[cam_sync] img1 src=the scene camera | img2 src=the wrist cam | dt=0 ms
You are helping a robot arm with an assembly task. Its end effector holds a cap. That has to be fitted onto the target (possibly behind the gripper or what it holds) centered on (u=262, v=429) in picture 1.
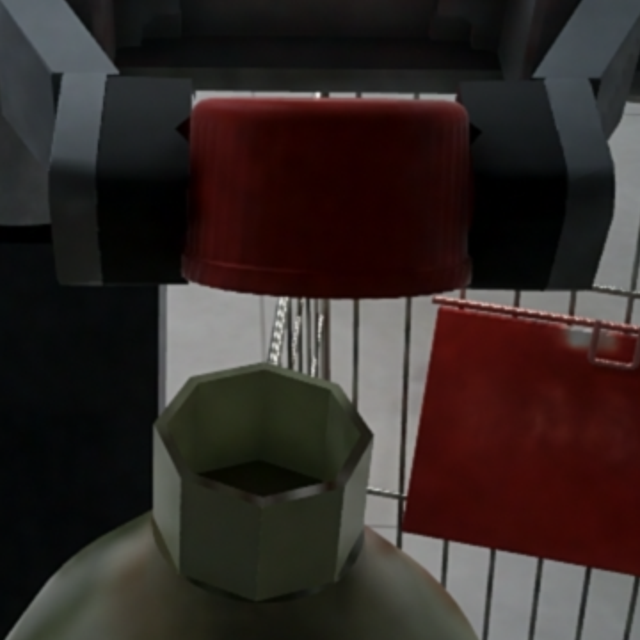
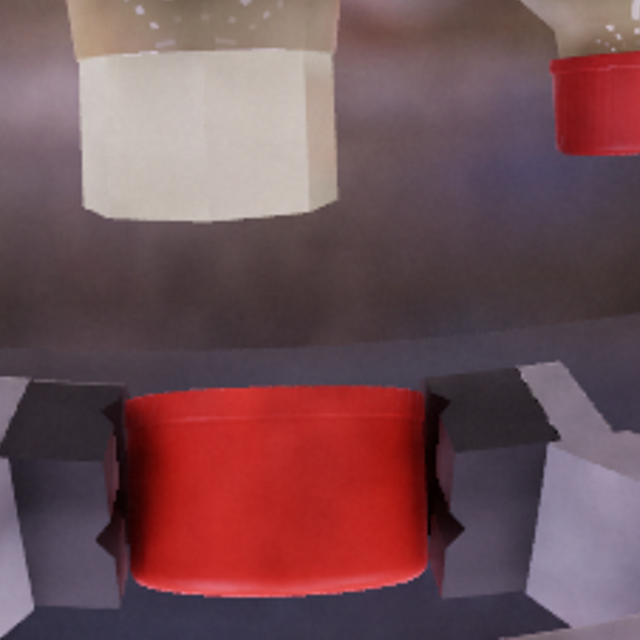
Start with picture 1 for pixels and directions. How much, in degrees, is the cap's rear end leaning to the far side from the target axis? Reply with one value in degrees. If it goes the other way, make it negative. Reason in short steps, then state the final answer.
If it were straight, the cap would be seen about 56° from end-on
It's seen about 82° from end-on
Its rear end leans 82 - 56 = 26° to the far side, so its leading end points to the near side
Answer: 26

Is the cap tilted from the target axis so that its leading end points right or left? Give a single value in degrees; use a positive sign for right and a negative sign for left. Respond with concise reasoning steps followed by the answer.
Leading end at (324,276)
10 mm back along its center line: (326,184)
If it were straight, that would be at (331,196)
The difference has a component of 4.6 px left
At about 9.55 px/mm, that's 4.6 / 9.55 = 0.5 mm
Its rear end leans asin(0.5 / 10) = 3° that way, so its leading end points right
Answer: 3

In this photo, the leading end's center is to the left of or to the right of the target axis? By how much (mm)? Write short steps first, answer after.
Leading end at (324,276), target at (262,429)
Gap along the axis ≈ 21.4 mm
Pushed straight on, it lands at (311,429)
Its miss has a component of 49.5 px right
Scale that way ≈ 8.63 px/mm
Offset = 49.5 / 8.63 = 5.7 mm
Answer: right, 5.7 mm
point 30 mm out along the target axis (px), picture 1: (274,208)
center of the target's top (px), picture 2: (209,205)
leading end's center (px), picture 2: (274,405)
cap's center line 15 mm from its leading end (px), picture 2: (278,546)
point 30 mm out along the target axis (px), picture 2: (221,480)
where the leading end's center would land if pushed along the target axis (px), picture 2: (266,203)
